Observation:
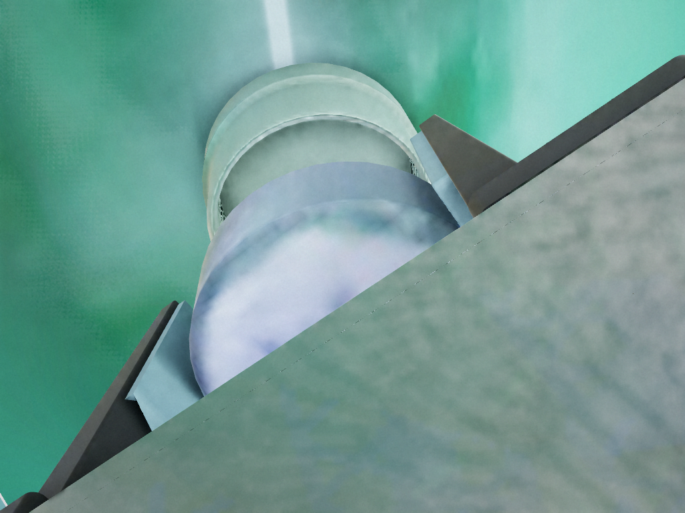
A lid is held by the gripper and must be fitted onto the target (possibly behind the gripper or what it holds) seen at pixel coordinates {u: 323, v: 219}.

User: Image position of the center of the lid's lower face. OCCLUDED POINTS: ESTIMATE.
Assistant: (343, 295)
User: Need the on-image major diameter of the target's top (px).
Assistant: 231 px
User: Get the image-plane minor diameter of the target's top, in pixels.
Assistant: 199 px
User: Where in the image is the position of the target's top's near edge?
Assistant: (299, 110)
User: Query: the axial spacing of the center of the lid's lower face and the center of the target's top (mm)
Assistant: 28.8 mm
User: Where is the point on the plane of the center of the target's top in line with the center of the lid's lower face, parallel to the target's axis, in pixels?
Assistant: (329, 228)
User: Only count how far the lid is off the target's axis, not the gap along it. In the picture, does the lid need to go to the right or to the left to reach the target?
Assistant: It needs to go to the left.
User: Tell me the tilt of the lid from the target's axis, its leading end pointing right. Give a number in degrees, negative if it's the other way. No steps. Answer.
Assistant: 1
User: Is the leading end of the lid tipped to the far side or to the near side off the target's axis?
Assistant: far side
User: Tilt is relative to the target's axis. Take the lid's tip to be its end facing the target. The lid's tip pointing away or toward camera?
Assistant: away
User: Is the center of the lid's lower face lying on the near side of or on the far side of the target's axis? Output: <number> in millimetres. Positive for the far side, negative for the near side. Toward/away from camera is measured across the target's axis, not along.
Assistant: 3.0
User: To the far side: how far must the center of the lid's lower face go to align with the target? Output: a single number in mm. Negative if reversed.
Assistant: -3.0
